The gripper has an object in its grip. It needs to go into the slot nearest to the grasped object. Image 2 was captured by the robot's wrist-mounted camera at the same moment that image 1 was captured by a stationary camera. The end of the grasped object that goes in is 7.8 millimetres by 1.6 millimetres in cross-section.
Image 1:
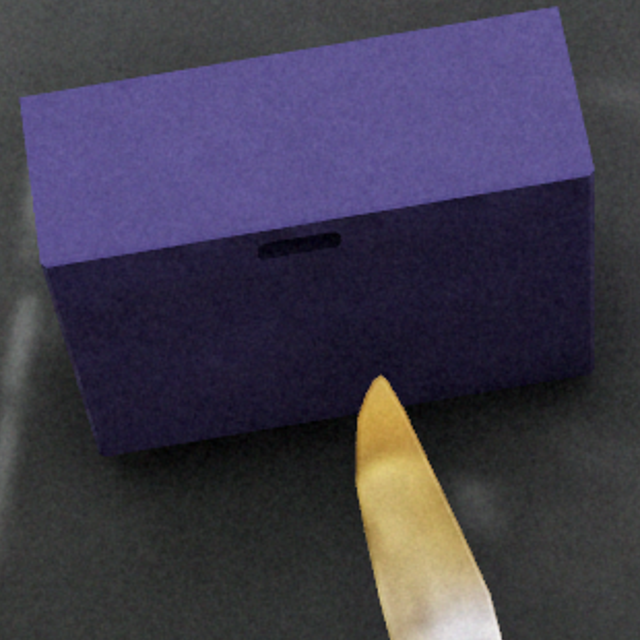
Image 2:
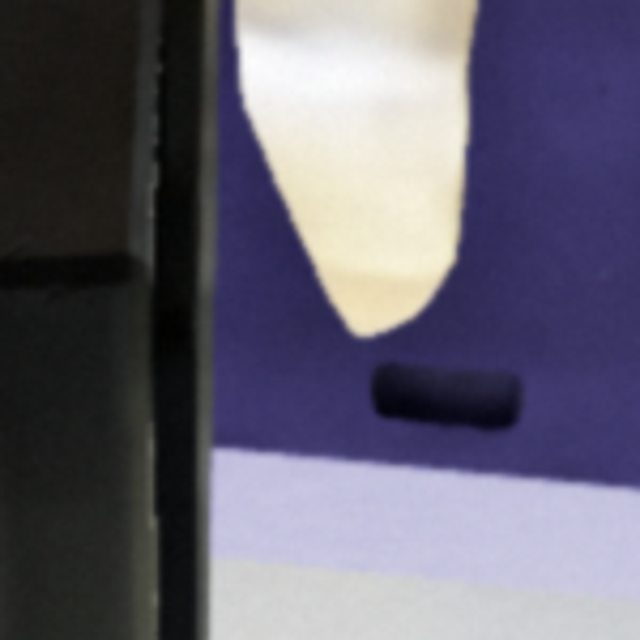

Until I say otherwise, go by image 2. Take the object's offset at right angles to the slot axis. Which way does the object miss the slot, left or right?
left
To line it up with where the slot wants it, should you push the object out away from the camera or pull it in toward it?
Push out
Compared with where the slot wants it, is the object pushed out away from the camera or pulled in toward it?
Pulled in
